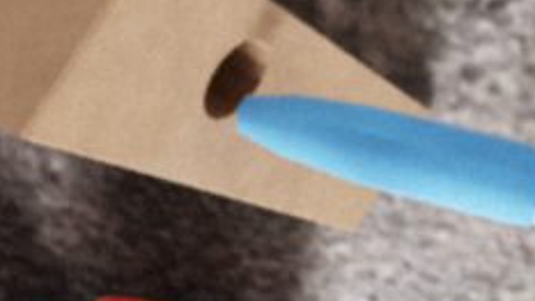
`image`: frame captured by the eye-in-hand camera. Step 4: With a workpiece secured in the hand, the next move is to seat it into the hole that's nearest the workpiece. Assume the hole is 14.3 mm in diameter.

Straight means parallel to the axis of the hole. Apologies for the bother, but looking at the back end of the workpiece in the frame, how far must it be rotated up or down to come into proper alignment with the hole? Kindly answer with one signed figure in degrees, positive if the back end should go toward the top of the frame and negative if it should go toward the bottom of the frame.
-17°
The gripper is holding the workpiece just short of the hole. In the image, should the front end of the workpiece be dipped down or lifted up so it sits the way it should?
up
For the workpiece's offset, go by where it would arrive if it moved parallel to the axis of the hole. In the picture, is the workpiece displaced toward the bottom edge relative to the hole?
Yes
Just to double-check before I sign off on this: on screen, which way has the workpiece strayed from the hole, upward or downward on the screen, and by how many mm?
Downward, 4.3 mm
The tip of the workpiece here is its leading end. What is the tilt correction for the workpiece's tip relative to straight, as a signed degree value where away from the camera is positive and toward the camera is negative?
+10°
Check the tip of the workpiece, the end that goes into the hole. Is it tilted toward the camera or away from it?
Toward the camera
